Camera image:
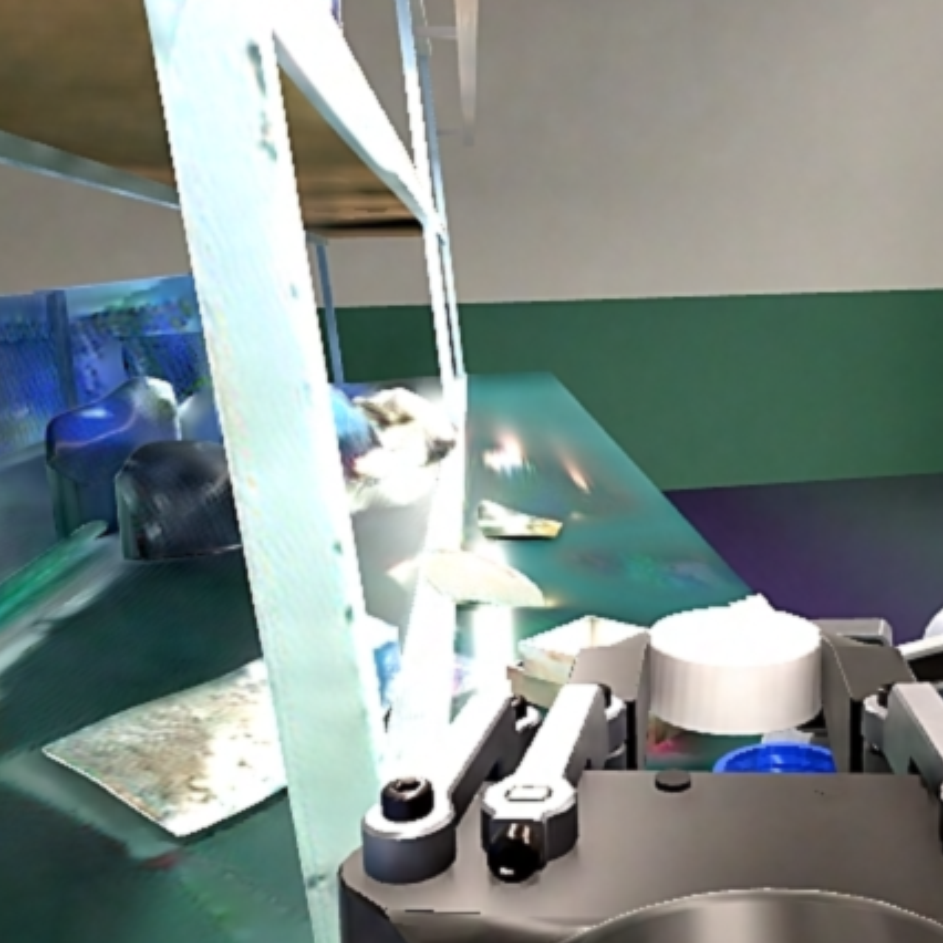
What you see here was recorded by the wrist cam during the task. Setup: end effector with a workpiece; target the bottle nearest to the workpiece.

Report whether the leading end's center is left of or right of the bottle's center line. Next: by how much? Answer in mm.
10.2 mm left
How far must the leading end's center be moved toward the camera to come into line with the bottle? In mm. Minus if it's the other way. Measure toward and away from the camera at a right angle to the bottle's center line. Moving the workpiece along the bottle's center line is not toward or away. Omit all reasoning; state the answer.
4.0
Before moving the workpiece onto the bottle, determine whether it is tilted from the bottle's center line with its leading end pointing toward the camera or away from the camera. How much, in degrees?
1 deg toward
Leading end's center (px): [734, 700]
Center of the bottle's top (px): [784, 772]
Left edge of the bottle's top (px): [711, 772]
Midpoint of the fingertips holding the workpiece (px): [733, 642]
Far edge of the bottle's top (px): [782, 741]
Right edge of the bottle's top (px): [858, 772]
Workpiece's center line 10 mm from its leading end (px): [734, 654]
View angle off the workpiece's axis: 69 deg
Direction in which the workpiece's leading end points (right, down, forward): [0.00, 0.99, 0.15]
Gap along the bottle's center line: 14.0 mm
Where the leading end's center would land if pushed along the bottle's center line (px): [735, 763]
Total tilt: 2 deg
